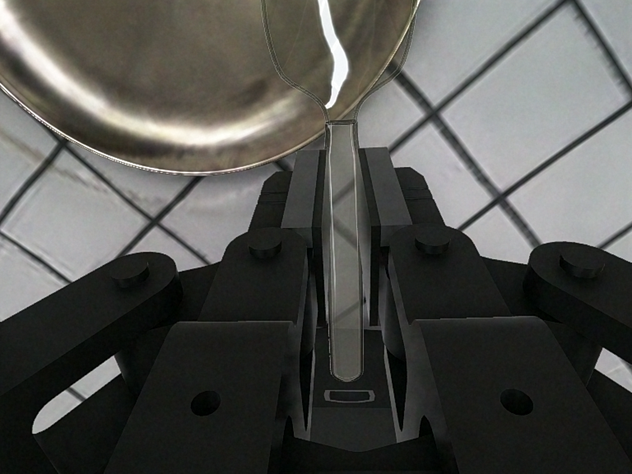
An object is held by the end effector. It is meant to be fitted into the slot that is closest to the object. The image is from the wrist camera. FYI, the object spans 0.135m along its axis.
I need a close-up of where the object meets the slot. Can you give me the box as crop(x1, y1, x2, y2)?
crop(290, 280, 440, 430)
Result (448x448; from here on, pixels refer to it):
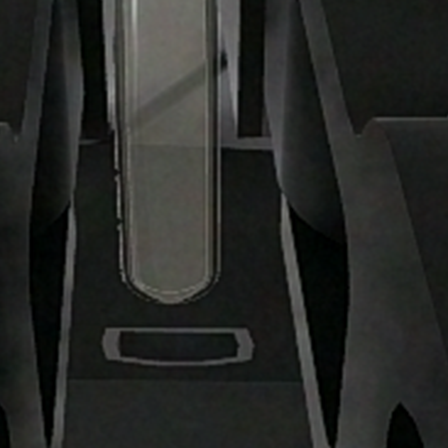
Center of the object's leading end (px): [171, 302]
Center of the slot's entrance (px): [177, 346]
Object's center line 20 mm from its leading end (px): [167, 165]
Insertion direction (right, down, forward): [0.03, 0.90, 0.43]
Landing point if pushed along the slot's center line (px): [171, 334]
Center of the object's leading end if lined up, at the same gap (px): [177, 314]

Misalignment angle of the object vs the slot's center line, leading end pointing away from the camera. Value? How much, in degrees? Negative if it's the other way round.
+5

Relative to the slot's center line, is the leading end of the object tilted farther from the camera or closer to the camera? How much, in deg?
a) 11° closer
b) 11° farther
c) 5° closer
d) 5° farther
d

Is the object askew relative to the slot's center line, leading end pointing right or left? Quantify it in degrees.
1° right

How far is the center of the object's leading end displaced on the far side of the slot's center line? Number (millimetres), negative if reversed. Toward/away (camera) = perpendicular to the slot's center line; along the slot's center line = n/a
+2
